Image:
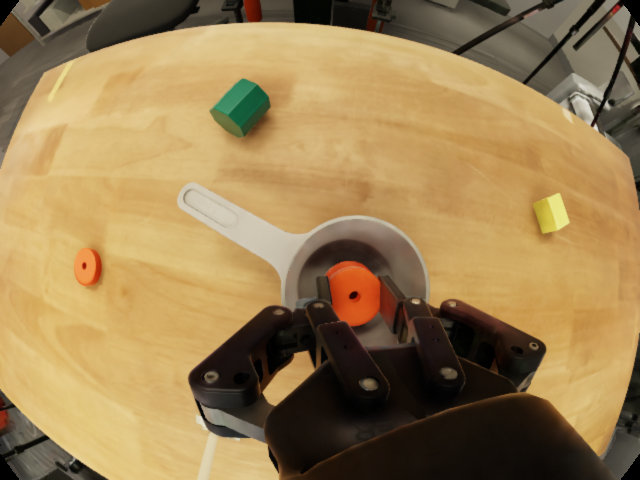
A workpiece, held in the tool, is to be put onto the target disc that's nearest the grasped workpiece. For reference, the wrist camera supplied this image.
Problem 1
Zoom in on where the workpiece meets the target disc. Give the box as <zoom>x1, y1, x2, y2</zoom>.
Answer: <zoom>300, 220, 430, 350</zoom>
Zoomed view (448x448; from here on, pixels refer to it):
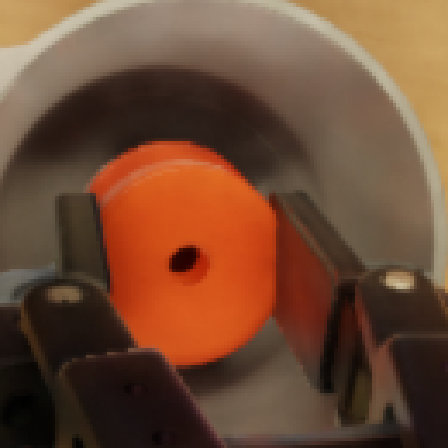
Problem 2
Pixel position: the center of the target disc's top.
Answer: (171, 234)
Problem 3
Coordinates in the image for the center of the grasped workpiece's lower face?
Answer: (178, 257)
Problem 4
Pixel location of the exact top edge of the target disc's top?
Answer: (170, 139)
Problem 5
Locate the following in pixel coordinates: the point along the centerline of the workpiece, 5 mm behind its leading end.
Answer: (182, 262)
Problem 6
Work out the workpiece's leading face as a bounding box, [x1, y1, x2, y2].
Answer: [79, 158, 273, 350]
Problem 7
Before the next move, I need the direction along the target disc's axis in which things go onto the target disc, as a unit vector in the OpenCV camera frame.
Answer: [-0.03, 0.15, 0.99]
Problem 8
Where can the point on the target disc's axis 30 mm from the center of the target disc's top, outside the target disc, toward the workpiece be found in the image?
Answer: (197, 239)
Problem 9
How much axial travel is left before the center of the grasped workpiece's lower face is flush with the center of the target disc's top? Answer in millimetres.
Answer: Can't tell exactly from nearly end-on: probably 0 to 18 mm. A side view would help.
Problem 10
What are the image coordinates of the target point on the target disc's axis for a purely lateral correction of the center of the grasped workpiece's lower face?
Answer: (178, 235)
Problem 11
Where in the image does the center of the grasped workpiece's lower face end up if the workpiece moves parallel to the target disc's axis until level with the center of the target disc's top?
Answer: (171, 254)
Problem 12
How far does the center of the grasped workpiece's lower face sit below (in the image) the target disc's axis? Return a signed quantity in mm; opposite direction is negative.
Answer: +4.1
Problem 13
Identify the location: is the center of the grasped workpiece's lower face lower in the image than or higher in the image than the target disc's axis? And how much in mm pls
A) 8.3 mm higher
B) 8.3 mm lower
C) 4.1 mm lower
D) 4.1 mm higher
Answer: C
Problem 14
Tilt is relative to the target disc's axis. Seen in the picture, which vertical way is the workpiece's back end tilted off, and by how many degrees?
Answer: Down, 9°
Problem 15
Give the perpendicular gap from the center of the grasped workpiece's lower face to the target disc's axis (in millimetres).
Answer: 4.1
